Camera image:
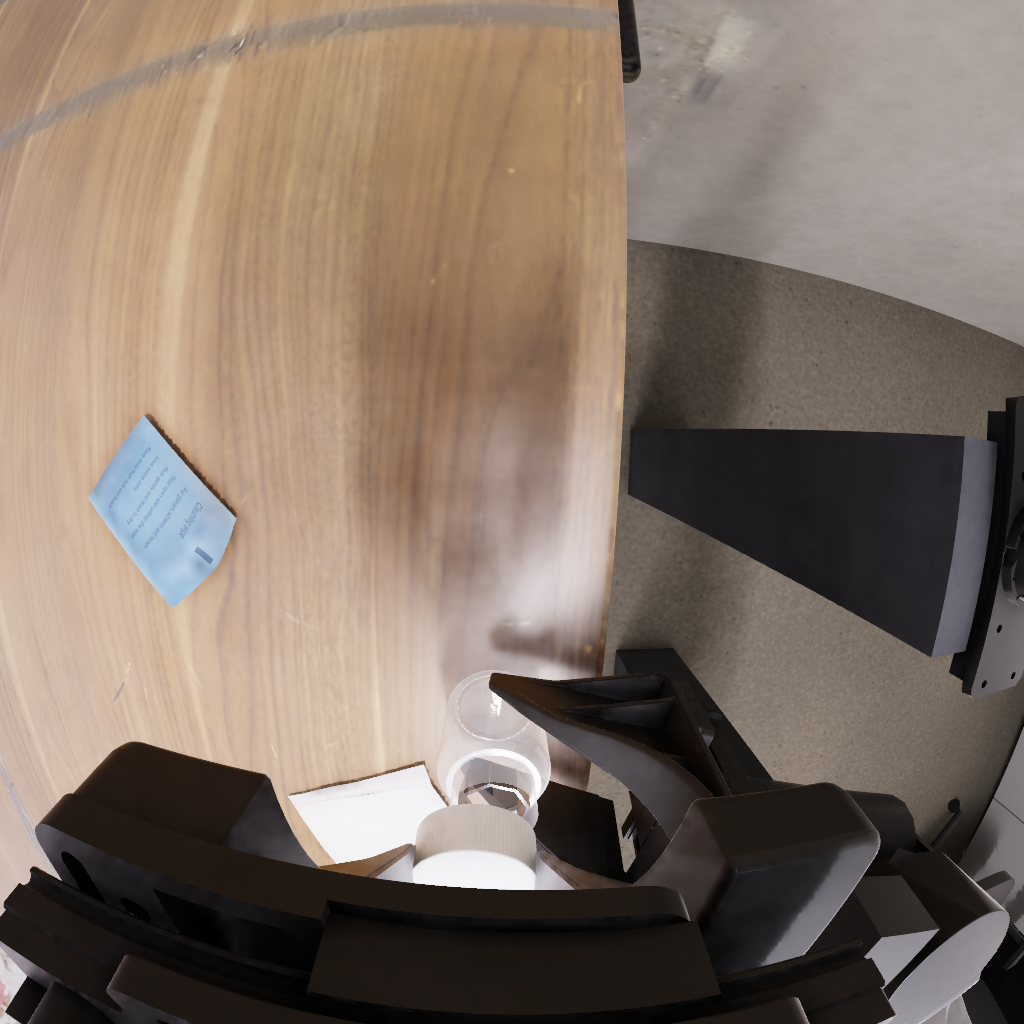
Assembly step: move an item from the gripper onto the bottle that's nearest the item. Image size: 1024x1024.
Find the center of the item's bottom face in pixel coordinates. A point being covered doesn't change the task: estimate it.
(476, 839)
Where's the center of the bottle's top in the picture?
(493, 810)
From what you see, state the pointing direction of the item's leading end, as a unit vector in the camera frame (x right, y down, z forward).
[-0.01, -0.29, 0.96]
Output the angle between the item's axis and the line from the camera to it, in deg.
53°
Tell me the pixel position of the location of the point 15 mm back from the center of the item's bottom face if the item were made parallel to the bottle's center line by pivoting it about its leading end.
(474, 873)
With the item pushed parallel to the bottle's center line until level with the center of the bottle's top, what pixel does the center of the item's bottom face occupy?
(478, 791)
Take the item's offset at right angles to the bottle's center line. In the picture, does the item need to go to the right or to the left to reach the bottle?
It needs to go to the right.
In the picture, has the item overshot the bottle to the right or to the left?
It has overshot to the left.
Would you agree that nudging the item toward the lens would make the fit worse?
Yes
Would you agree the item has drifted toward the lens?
Yes
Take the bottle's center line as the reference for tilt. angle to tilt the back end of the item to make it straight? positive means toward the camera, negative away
+8°
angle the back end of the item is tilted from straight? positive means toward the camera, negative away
-8°
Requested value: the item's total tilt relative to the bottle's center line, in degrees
8°
